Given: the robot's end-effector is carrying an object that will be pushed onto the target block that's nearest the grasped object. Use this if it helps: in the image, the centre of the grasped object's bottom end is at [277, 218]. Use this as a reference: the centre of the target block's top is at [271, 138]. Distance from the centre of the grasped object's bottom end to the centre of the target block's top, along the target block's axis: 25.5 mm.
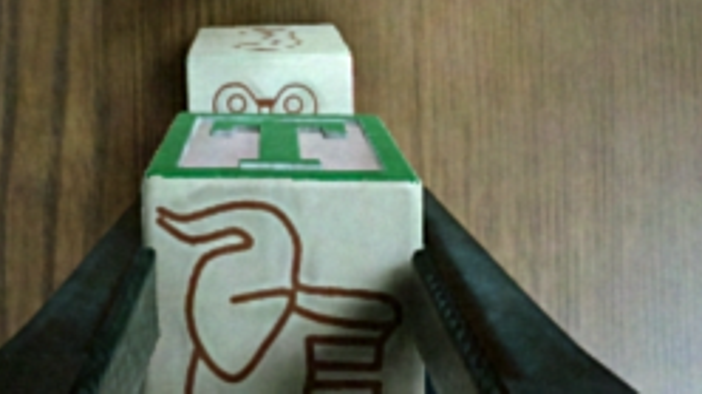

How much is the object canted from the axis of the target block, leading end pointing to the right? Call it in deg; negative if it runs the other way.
1

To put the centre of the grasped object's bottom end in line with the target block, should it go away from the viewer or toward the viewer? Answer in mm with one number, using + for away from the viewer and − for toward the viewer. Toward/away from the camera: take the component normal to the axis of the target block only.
-2.8

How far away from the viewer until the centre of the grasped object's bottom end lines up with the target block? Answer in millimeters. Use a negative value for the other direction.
-2.8

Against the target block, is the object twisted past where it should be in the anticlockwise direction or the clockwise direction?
clockwise

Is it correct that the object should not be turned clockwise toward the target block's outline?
Yes

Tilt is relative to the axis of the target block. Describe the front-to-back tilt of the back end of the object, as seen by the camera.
Leaning toward the camera

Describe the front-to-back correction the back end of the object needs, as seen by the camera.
Leaning away from the camera

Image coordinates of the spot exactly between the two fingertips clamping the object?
[278, 228]

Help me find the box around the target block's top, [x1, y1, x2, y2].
[184, 53, 358, 223]

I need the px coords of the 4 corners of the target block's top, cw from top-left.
[184, 57], [353, 53], [358, 220], [189, 223]

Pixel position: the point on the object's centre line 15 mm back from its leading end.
[279, 265]

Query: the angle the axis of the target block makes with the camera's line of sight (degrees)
19°

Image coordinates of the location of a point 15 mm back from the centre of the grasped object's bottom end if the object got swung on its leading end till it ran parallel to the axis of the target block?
[281, 274]

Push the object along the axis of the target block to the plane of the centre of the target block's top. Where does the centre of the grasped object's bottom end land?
[273, 154]
